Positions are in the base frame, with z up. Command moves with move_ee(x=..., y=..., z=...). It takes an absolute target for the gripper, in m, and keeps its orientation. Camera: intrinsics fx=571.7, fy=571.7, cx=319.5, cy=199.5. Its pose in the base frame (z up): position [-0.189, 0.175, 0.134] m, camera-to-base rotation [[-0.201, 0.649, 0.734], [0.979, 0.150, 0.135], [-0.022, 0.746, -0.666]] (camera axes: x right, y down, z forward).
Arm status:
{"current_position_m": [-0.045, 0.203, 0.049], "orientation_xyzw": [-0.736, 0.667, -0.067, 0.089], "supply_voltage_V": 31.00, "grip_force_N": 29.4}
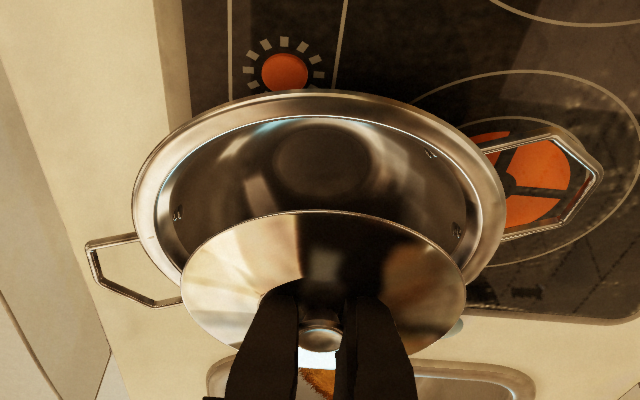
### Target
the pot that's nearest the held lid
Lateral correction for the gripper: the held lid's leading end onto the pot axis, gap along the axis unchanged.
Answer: move_ee(x=-0.063, y=0.198, z=0.049)
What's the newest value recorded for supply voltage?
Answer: 31.00 V
